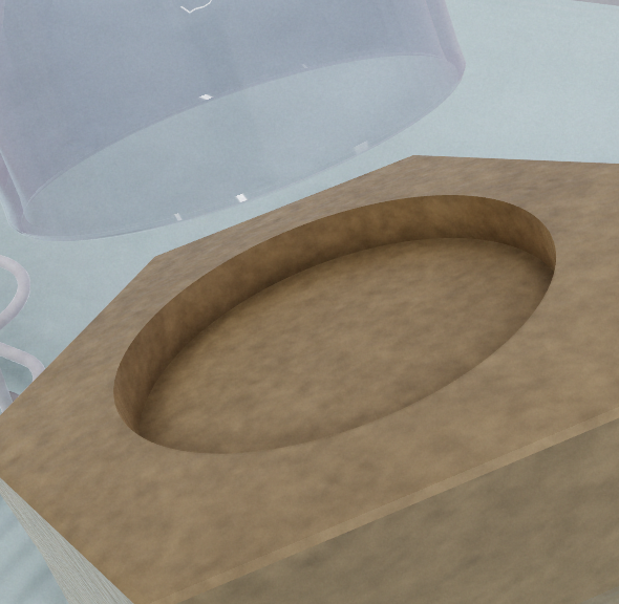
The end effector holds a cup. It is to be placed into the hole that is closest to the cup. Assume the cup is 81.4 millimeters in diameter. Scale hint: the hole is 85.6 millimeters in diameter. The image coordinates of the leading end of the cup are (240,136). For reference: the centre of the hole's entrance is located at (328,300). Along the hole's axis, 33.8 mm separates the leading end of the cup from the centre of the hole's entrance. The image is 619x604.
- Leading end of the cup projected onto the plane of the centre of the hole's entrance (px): (306,299)
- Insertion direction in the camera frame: [0.31, 0.84, 0.45]
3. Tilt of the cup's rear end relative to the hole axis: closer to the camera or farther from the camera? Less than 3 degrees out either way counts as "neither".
neither
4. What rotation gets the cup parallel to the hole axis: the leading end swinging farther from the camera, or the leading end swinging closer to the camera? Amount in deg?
Farther, 0.9 degrees
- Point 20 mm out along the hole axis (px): (291,205)
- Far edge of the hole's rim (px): (297,227)
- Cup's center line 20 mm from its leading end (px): (197,22)
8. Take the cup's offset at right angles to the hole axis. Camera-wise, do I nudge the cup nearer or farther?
nearer
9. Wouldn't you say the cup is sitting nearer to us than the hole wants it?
No
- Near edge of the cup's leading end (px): (262,201)
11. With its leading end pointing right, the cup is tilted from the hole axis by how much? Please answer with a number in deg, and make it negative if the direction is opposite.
-1.4
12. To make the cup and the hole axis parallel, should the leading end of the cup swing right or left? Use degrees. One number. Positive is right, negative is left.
+1.4
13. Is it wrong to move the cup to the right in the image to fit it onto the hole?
No
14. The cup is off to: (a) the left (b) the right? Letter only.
a
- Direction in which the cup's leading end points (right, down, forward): [0.29, 0.85, 0.43]
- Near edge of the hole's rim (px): (379,419)
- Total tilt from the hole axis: 1.6 degrees
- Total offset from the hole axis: 5.6 mm
